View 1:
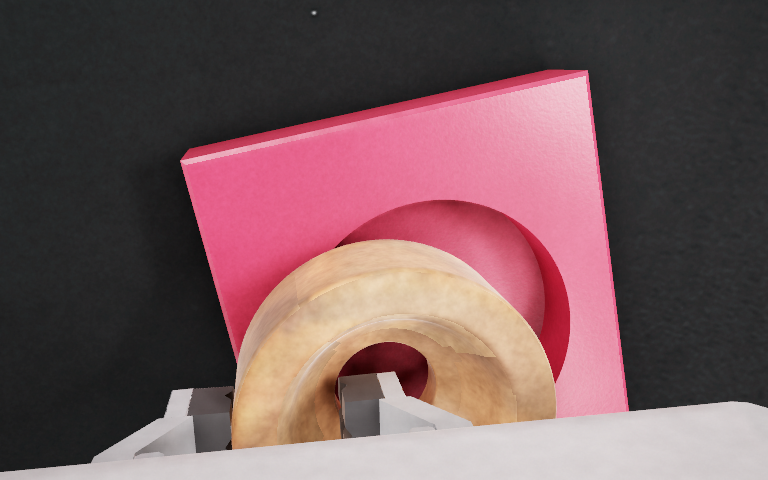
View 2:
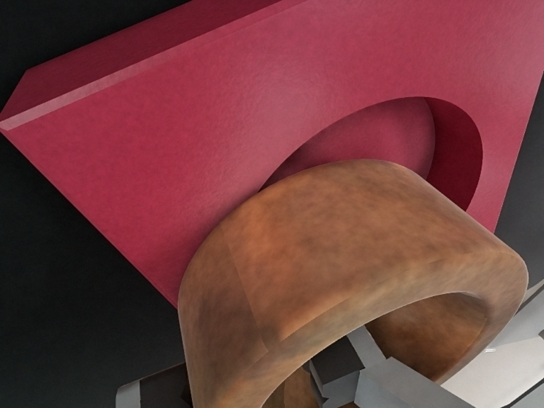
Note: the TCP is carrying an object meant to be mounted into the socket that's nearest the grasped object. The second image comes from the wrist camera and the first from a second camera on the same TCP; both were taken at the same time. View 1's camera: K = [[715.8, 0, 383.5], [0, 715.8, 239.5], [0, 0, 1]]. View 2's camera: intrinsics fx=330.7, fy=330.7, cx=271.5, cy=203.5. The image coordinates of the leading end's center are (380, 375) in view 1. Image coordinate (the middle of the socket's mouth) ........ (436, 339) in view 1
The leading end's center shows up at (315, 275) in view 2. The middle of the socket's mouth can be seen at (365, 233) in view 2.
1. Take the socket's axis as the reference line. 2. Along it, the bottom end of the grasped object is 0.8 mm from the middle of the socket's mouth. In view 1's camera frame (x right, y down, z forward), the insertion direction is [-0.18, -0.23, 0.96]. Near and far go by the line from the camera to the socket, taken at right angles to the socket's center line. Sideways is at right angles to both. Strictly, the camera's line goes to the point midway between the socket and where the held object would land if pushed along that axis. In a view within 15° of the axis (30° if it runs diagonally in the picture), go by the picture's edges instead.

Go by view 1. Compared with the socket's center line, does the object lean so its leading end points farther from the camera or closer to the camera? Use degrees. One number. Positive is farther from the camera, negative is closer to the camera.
1

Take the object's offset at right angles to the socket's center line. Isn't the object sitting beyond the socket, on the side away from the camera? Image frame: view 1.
Yes

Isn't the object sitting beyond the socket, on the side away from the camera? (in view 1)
Yes

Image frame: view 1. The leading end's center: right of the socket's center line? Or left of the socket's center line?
left

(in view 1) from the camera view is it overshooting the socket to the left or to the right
to the left

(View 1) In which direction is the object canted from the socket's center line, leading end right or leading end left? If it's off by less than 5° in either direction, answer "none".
none
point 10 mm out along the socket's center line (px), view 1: (446, 353)
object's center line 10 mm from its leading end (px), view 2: (331, 302)
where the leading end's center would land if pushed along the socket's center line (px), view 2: (314, 272)
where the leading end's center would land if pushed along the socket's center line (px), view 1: (380, 373)

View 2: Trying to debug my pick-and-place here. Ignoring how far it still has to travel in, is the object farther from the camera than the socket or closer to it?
Farther

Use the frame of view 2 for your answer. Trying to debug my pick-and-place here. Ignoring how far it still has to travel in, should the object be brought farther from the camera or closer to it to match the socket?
Closer
